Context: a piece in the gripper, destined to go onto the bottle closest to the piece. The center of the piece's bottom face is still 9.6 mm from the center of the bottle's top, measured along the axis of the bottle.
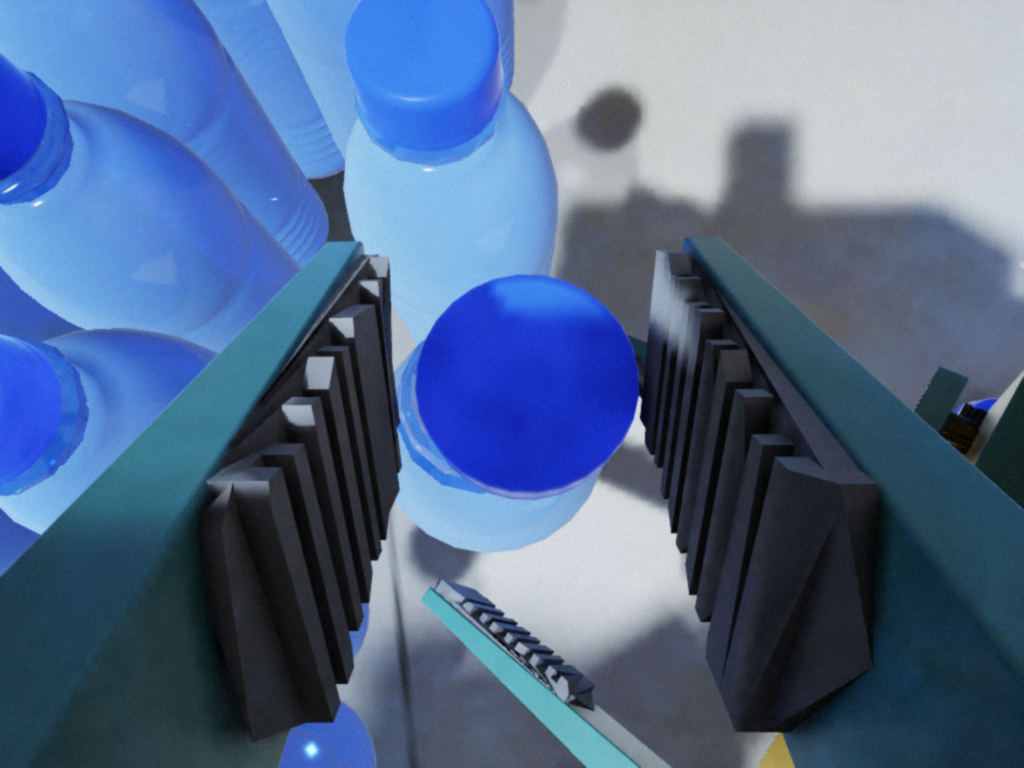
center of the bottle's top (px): (475, 390)
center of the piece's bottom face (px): (526, 397)
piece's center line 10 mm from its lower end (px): (526, 383)
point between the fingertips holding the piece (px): (523, 338)
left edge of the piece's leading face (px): (425, 397)
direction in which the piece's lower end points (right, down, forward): [0.01, 0.21, 0.98]
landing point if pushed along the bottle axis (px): (525, 408)
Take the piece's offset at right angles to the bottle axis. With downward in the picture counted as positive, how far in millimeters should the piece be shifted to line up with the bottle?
-2.8 mm
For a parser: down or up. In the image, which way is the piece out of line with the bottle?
down
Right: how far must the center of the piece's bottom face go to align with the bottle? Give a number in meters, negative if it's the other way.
-0.0079
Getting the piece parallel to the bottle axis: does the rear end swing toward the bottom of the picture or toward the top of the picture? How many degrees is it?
down, 1°
